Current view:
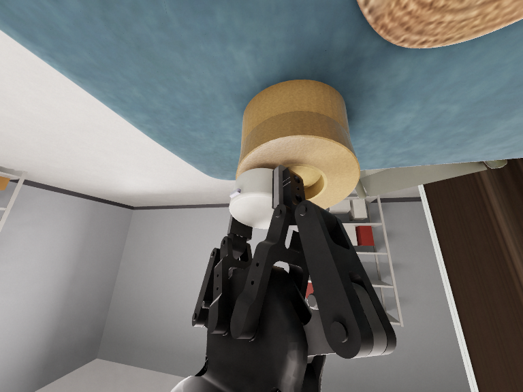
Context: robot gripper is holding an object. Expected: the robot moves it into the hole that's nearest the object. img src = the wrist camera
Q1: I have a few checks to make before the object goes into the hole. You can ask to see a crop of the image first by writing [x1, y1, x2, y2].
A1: [180, 90, 360, 270]
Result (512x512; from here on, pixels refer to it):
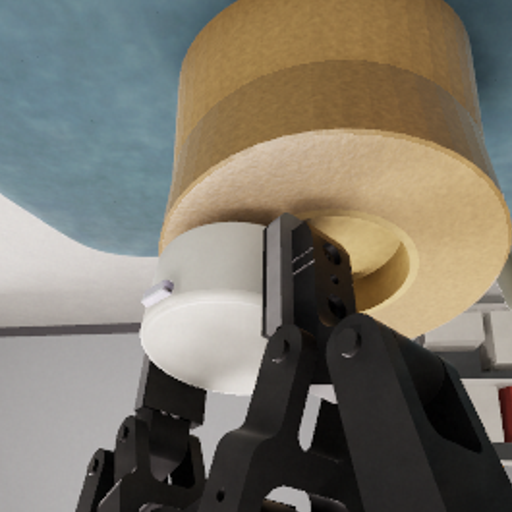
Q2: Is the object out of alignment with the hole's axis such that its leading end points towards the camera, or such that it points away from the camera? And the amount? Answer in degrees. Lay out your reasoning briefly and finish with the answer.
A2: If it were straight, the object would be seen about 53° from end-on
It's seen about 51° from end-on
Its rear end leans 53 - 51 = 2° towards the camera, so its leading end points away from the camera
Answer: away, 2°
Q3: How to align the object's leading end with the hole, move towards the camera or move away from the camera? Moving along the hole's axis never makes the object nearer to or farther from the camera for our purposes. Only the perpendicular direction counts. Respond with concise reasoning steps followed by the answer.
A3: Leading end at (240, 283), hole at (325, 274)
Gap along the axis ≈ 10.6 mm
Pushed straight in, it lands at (242, 258)
Its miss has a component of 15.8 px towards the camera
Scale that way ≈ 1.87 px/mm
Offset = 15.8 / 1.87 = 8.4 mm
Answer: away
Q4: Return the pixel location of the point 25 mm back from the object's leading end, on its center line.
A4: (232, 348)
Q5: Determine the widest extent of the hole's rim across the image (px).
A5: 165 px
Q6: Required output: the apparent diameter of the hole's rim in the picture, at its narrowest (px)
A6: 101 px
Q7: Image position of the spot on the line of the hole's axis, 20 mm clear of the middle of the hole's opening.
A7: (327, 323)
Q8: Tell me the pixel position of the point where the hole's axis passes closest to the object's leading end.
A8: (326, 299)
